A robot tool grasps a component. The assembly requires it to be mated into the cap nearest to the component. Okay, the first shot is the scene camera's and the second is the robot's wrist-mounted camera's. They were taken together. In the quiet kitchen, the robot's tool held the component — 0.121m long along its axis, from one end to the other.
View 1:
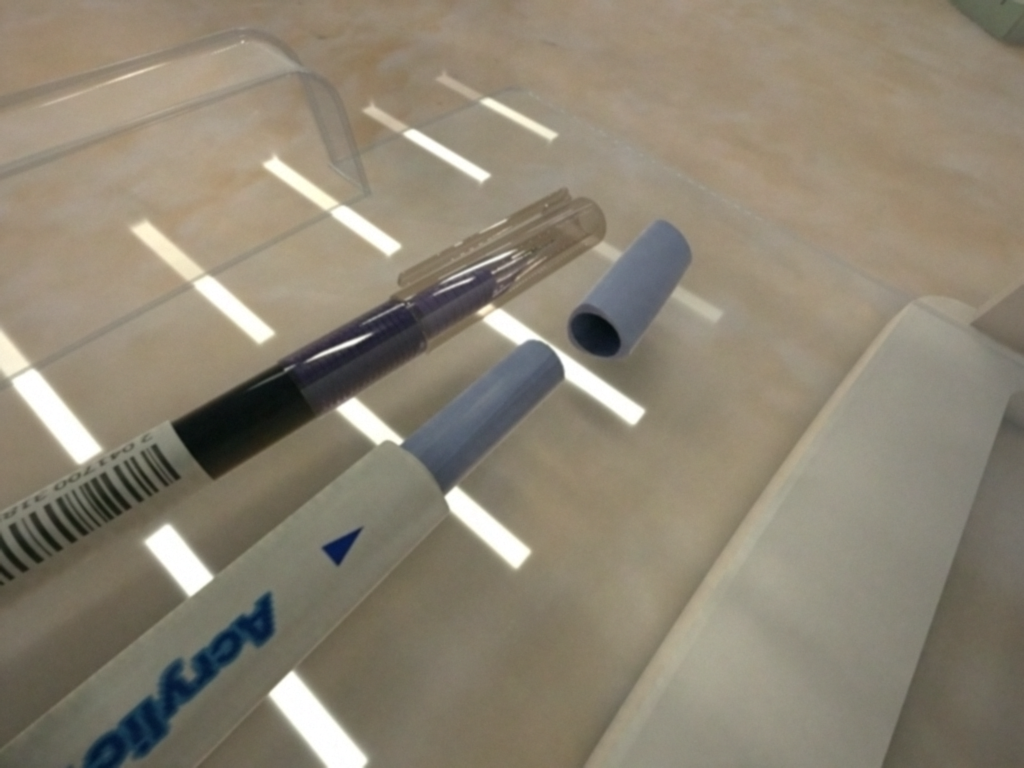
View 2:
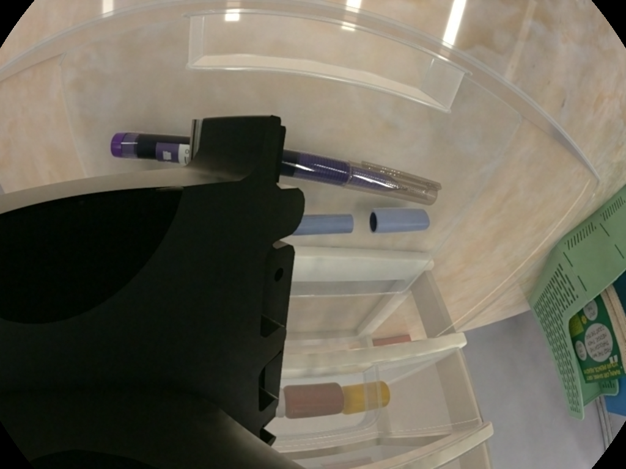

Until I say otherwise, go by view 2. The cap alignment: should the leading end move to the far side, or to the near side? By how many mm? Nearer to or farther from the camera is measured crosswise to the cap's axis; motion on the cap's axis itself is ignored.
5 mm to the far side
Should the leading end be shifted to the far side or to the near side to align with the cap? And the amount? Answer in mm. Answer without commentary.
5 mm to the far side
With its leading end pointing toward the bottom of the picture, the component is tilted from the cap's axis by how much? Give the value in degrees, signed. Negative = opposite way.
0
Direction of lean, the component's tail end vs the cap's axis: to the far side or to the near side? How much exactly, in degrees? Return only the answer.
7 degrees to the near side
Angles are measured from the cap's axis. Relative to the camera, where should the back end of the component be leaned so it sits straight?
Away from the camera
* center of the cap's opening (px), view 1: (595, 335)
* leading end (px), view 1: (542, 362)
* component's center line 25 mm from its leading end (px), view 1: (430, 463)
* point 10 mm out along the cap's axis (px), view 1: (566, 371)
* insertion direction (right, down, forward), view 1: [0.57, -0.66, 0.49]
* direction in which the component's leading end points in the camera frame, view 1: [0.63, -0.56, 0.53]
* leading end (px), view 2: (349, 223)
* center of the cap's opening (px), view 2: (373, 222)
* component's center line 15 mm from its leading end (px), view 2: (318, 224)
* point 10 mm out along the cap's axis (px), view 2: (353, 222)
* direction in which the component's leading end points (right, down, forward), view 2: [0.97, -0.04, 0.25]
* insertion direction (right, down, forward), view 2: [0.99, -0.05, 0.12]
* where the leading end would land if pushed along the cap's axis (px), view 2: (376, 222)
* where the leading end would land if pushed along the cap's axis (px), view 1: (583, 313)
